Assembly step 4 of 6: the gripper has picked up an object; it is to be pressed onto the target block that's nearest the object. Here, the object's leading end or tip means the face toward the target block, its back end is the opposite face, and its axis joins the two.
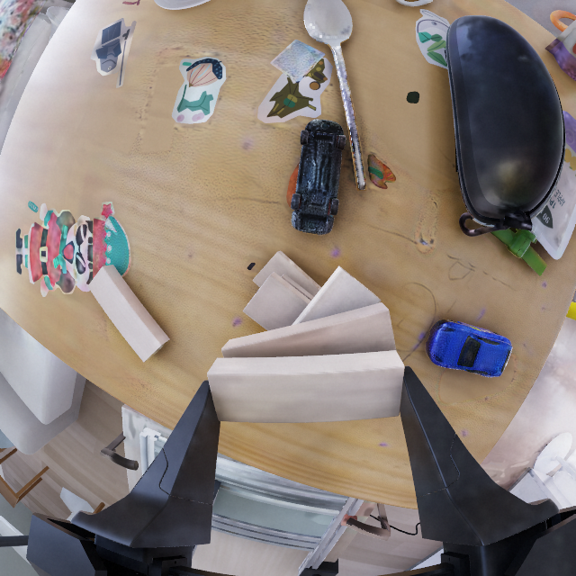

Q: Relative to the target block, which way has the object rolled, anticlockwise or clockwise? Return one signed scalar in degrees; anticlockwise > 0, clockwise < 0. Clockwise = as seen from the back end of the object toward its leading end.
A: -11
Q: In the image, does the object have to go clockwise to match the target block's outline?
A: No.
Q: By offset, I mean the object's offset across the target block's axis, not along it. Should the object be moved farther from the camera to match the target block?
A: No
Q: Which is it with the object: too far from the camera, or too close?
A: Too far from the camera, 9 mm.
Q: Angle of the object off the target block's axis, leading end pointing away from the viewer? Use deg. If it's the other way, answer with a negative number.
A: -5
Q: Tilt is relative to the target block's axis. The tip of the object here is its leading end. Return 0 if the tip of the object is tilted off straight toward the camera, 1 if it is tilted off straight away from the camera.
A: 0
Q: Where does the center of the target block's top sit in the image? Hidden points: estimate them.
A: (309, 357)
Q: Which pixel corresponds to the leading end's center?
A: (306, 380)
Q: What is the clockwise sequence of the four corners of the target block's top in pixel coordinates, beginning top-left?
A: (219, 348), (389, 308), (398, 361), (237, 396)
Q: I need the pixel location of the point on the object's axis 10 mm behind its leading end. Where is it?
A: (306, 393)
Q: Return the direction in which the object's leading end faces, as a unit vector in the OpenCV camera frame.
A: [0.08, -0.24, 0.97]
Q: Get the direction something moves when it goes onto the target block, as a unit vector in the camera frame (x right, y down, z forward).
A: [0.09, -0.15, 0.98]
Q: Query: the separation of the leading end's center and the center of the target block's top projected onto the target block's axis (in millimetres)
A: 5
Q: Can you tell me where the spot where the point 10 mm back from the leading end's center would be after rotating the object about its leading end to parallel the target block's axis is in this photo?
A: (305, 391)
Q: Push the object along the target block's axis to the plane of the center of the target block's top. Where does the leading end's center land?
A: (307, 375)
